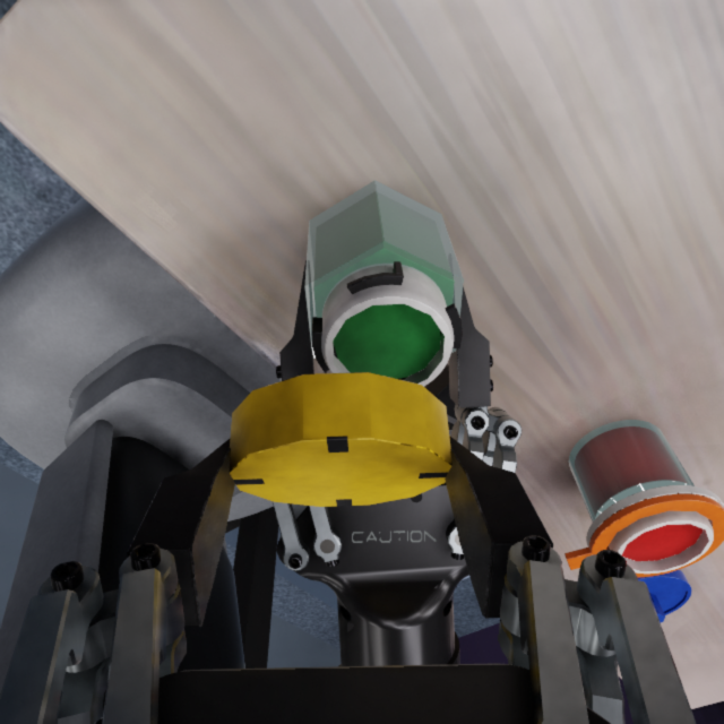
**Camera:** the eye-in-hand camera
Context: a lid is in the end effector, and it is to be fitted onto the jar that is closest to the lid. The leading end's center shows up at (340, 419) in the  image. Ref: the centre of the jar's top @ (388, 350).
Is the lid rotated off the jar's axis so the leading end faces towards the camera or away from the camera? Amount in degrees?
22° towards
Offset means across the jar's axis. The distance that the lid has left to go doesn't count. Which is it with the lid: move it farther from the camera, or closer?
Move it farther from the camera, 1.3 mm.
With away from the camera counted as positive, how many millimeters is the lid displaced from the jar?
-1.3 mm
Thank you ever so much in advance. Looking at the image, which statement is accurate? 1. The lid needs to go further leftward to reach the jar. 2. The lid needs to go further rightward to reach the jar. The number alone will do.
2
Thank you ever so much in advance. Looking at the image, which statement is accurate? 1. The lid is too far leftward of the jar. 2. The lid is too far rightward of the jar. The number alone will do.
1
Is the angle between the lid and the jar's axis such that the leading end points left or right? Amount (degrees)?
1° right
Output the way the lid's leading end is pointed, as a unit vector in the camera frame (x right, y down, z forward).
[-0.04, -0.88, 0.48]
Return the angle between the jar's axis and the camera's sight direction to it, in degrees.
39
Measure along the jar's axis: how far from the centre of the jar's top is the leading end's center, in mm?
32.9 mm
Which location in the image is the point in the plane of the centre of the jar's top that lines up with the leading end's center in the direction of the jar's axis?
(339, 351)
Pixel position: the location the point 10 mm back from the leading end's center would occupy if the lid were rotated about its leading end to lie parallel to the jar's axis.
(340, 444)
